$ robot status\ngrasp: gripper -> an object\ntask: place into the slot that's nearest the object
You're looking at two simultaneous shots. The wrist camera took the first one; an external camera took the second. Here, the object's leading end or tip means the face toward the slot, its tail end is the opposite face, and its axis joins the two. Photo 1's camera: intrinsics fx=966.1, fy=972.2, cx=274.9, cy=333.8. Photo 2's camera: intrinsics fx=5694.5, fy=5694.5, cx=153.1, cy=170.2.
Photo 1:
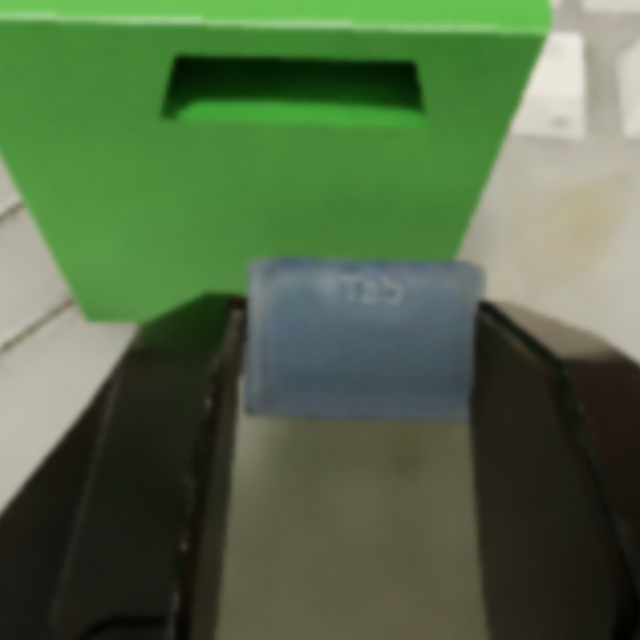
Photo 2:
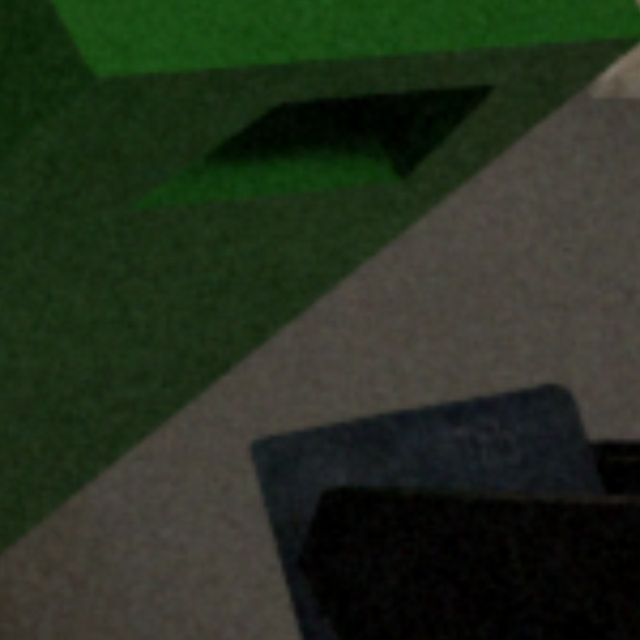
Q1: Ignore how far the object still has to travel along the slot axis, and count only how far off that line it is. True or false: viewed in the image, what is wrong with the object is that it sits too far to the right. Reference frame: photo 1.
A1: True
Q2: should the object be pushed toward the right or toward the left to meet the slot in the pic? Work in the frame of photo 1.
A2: toward the left
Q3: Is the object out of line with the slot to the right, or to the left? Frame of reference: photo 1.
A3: right
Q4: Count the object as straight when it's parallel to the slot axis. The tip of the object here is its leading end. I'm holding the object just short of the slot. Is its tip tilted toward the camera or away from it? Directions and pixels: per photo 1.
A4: Toward the camera.
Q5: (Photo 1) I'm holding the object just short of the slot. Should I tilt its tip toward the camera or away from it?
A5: Away from the camera.
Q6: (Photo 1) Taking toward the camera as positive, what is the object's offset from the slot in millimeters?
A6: -10 mm
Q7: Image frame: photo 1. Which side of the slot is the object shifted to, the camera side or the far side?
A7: The far side, 10 mm.
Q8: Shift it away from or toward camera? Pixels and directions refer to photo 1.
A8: Toward
